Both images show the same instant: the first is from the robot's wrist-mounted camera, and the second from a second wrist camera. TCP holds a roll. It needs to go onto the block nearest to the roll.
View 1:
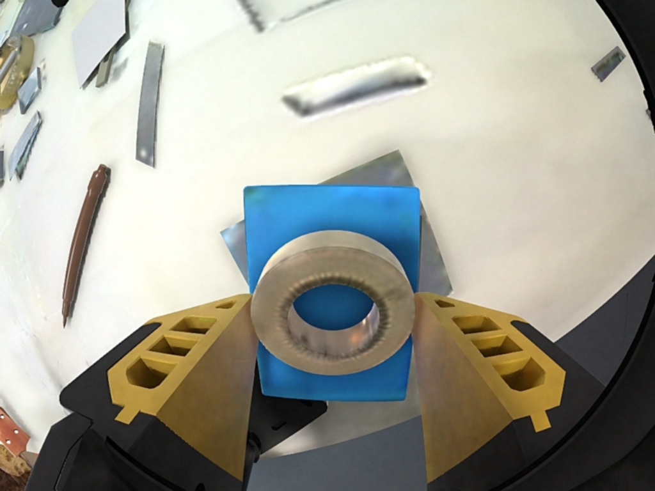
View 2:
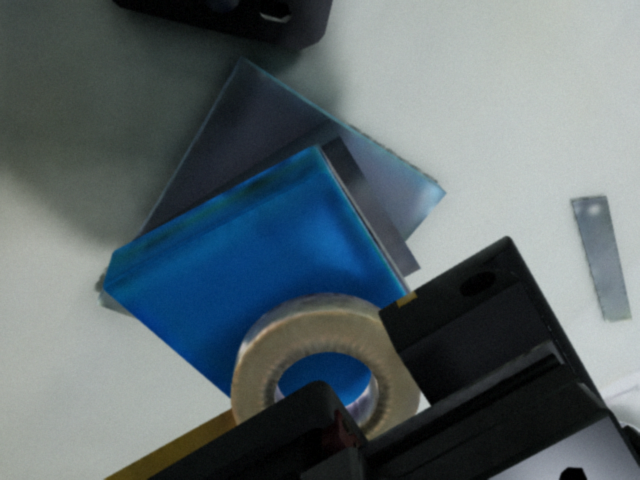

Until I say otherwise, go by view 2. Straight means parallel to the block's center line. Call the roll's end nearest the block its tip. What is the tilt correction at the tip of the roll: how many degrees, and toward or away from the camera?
13° toward the camera
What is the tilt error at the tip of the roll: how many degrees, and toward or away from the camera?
13° away from the camera
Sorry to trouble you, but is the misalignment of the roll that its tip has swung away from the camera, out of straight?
Yes
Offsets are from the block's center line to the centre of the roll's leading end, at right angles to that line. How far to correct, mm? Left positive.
4 mm
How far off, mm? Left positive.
-4 mm
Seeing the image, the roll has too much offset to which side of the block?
The right
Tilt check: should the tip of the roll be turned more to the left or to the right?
left
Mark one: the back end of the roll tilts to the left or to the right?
left
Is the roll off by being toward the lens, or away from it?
Away from the lens, 8 mm.
